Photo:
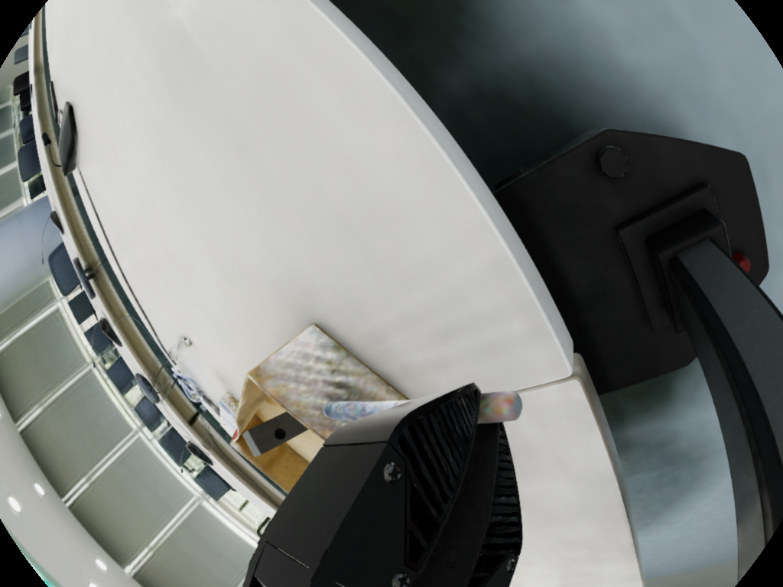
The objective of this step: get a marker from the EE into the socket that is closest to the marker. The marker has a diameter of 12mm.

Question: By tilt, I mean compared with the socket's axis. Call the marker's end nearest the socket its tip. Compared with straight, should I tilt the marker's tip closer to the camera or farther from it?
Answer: Closer to the camera.

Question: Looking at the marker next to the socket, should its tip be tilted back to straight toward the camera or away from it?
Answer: Its tip should be tilted back toward the camera.

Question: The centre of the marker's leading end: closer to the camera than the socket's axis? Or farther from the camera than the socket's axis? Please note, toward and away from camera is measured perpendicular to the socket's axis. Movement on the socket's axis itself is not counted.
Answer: Closer

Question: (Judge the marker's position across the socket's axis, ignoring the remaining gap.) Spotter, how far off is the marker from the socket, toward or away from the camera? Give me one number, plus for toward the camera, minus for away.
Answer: +2.2 mm
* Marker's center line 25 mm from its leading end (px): (345, 410)
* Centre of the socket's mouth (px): (280, 434)
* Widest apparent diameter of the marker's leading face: 15 px
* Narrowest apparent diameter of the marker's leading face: 14 px

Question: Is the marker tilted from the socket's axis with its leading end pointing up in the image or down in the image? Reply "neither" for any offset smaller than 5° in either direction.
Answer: Up
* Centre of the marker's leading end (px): (329, 410)
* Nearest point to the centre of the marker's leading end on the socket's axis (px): (330, 407)

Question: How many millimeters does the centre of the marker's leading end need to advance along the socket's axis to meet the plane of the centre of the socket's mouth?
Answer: Unclear from this far: probably 120 to 157 mm. A closer look would settle it.
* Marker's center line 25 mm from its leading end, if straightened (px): (344, 401)
